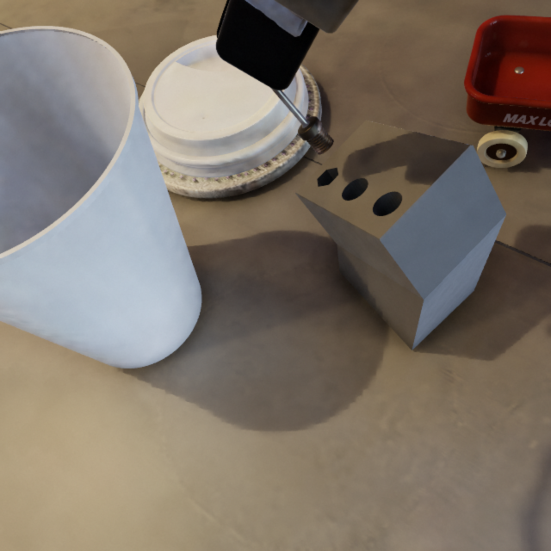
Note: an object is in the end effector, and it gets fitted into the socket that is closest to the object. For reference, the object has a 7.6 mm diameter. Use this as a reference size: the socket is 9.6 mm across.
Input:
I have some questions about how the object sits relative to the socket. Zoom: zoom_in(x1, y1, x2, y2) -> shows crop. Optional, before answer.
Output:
zoom_in(220, 70, 390, 240)
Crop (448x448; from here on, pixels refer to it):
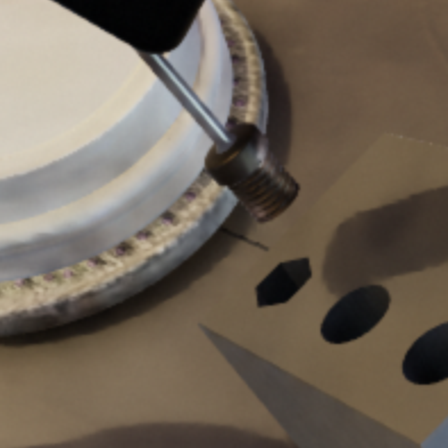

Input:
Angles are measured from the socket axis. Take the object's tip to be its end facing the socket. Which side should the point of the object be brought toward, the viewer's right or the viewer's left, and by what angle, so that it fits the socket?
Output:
The viewer's left, 4°

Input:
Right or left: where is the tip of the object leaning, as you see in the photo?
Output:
right

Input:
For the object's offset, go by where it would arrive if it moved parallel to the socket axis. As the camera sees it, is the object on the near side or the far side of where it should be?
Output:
the far side

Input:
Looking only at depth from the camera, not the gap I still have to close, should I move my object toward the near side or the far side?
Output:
Toward the near side.

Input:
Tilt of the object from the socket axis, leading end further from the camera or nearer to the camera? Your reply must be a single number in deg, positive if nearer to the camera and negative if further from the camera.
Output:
4

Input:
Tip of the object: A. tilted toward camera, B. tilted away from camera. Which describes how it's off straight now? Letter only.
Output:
A

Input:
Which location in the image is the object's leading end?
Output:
[277, 202]

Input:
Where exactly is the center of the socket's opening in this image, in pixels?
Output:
[355, 314]

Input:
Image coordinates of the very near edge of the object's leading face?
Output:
[283, 211]

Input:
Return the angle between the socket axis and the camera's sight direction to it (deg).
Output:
57°

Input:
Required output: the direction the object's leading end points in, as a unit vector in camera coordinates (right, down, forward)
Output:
[0.65, 0.58, 0.50]

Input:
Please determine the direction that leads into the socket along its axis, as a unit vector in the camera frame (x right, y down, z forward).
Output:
[0.58, 0.58, 0.57]

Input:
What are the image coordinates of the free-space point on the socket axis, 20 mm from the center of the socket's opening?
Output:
[269, 195]

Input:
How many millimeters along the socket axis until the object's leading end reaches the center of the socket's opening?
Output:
16 mm

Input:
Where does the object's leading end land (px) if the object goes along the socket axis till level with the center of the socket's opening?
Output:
[343, 295]
